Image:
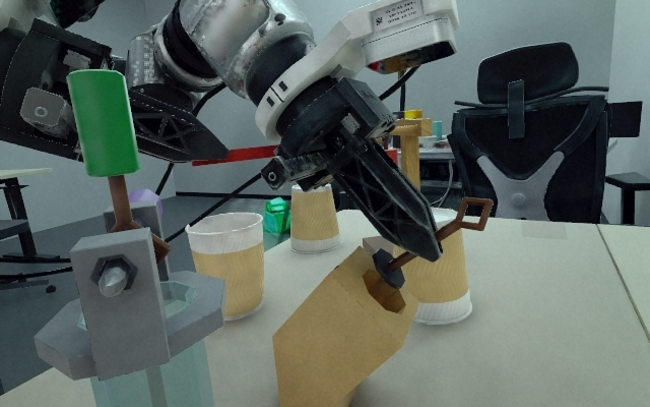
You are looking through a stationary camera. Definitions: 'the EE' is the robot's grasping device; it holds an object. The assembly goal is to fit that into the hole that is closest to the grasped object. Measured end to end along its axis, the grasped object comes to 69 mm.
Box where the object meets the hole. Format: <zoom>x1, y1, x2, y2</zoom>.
<zoom>330, 100, 560, 330</zoom>
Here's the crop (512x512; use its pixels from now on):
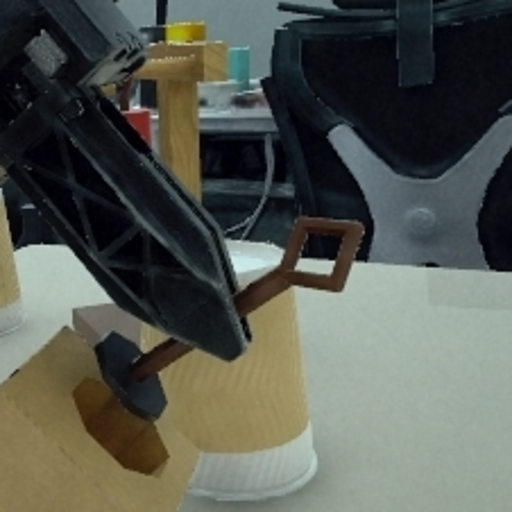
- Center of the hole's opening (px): (121, 425)
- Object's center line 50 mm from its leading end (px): (289, 272)
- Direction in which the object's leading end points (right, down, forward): [-0.69, 0.57, 0.45]
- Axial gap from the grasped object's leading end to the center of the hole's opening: 7.6 mm
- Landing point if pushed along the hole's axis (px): (108, 397)
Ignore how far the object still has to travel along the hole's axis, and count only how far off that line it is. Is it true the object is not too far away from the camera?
No
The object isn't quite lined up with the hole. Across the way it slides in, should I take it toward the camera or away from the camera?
toward
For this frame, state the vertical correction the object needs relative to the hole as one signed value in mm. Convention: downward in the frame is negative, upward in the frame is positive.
-7.3 mm
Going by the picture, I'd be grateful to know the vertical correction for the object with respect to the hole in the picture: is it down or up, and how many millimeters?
Down, 7.3 mm
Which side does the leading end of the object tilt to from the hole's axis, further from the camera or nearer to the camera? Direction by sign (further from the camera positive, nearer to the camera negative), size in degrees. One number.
0
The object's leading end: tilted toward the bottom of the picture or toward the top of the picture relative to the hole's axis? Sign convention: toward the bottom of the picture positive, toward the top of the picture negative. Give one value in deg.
-11
